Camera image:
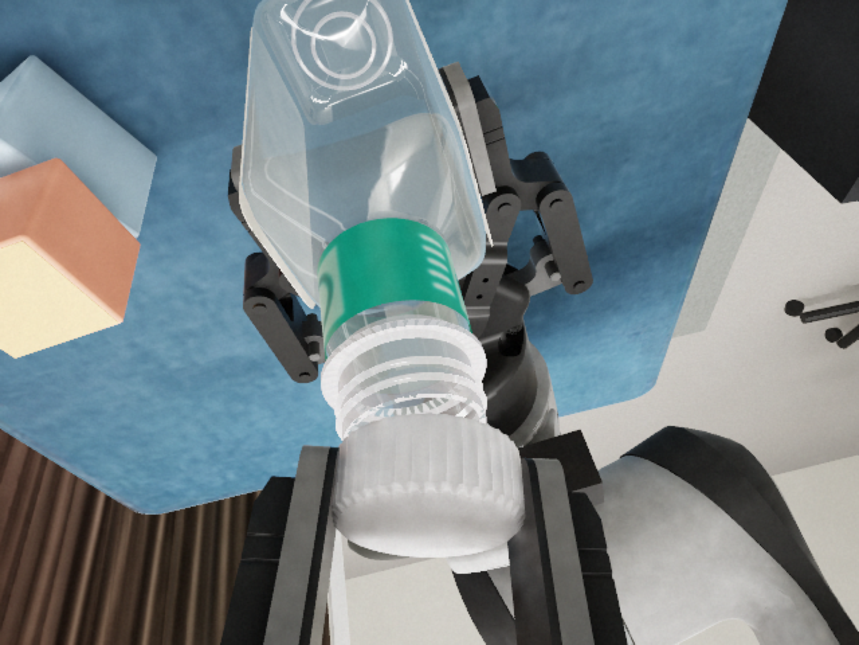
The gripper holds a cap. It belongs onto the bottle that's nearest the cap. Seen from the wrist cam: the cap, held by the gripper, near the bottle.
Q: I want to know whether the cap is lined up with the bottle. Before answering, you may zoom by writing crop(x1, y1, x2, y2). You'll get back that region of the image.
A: crop(290, 300, 580, 590)
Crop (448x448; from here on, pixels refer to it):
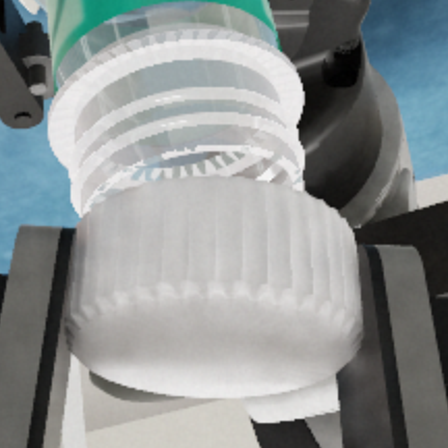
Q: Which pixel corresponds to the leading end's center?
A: [213, 246]
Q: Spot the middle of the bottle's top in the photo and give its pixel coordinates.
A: [194, 208]
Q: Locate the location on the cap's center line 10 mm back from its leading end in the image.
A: [212, 321]
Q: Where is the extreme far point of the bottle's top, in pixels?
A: [204, 256]
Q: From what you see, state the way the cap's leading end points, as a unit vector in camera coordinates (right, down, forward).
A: [0.01, -0.76, 0.65]
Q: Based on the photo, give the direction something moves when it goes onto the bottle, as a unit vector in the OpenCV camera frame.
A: [-0.19, -0.75, 0.63]
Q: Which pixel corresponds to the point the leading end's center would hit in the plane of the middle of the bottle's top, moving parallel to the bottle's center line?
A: [205, 207]
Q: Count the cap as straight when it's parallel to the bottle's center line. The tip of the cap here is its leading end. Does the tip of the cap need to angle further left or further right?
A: Further left
